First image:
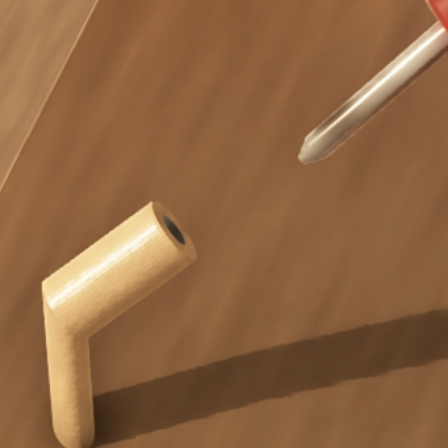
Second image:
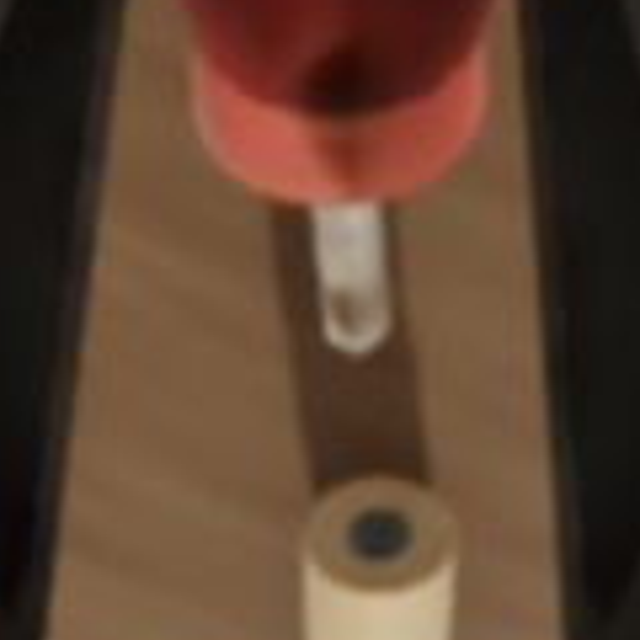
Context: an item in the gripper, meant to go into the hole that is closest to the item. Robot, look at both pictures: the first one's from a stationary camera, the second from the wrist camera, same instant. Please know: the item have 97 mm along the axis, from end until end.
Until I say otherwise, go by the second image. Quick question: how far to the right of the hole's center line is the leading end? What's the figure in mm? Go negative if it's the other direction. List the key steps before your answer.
Leading end at (359, 345), hole at (379, 534)
Gap along the axis ≈ 23.9 mm
Pushed straight in, it lands at (358, 483)
Its miss has a component of 20.9 px left
Scale that way ≈ 12.2 px/mm
Offset = 20.9 / 12.2 = 1.7 mm
Answer: -1.7
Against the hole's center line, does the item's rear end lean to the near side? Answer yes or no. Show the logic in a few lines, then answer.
If it were straight, the item would be seen about 33° from end-on
It's seen about 29° from end-on
Its rear end leans 33 - 29 = 4° to the near side, so its leading end points to the far side
Answer: yes
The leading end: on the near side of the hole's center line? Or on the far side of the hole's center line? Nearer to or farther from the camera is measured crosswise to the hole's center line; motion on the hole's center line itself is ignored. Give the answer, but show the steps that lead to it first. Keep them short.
The second image: leading end at (359, 345), hole at (379, 534)
The first image: leading end at (300, 160), hole at (174, 230)
Let g be the gap along the axis, d the offset away from the second image's camera, and s the offset to the right in the second image
s ≈ -1.7 mm
In the second image it looks 15.9 mm out along the axis: 0.46 g + 0.89 d + 0.01 s = 15.9
In the first image it looks 24.4 mm out along the axis: 0.97 g + 0.16 d - 0.19 s = 24.4
Solving: g = 23.9 mm, d = 5.5 mm
Answer: far side
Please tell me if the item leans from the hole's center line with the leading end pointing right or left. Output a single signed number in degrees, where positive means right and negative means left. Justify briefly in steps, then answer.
Leading end at (359, 345)
30 mm back along its center line: (353, 140)
If it were straight, that would be at (358, 117)
The difference has a component of 4.6 px left
At about 15.11 px/mm, that's 4.6 / 15.11 = 0.3 mm
Its rear end leans asin(0.3 / 30) = 1° that way, so its leading end points right
Answer: 1
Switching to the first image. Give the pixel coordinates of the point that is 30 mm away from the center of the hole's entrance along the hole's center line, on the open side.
(314, 128)
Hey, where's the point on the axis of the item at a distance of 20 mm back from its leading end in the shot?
(390, 86)
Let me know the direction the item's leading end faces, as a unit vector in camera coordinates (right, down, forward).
[-0.72, 0.62, 0.33]
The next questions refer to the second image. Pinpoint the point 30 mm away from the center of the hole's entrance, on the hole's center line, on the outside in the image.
(382, 360)
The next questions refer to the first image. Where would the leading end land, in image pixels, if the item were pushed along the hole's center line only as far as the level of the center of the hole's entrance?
(190, 240)
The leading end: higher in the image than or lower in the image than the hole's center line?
lower
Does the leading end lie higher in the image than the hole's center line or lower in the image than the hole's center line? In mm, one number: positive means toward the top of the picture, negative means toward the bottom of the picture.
-3.0
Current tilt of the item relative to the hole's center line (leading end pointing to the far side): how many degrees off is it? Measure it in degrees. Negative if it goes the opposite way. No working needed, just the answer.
2
